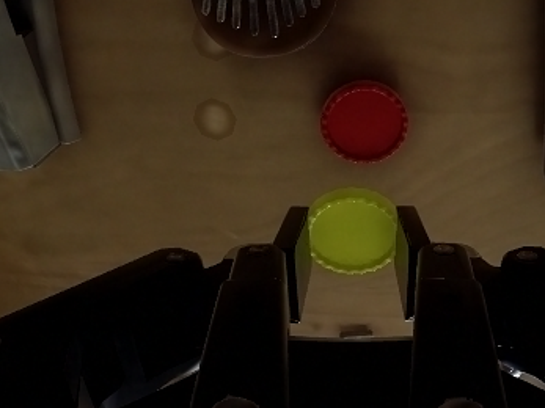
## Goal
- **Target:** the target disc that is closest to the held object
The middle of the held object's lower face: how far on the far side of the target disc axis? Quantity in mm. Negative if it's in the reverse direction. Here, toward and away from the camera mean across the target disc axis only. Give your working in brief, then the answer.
Leading end at [352, 227], target disc at [364, 125]
Gap along the axis ≈ 32.5 mm
Pushed straight on, it lands at [353, 176]
Its miss has a component of 50.1 px away from the camera
Scale that way ≈ 2.35 px/mm
Offset = 50.1 / 2.35 = 21.3 mm
=> 21.3
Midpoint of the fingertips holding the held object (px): [353, 234]
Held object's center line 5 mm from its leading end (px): [352, 236]
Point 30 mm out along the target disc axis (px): [366, 166]
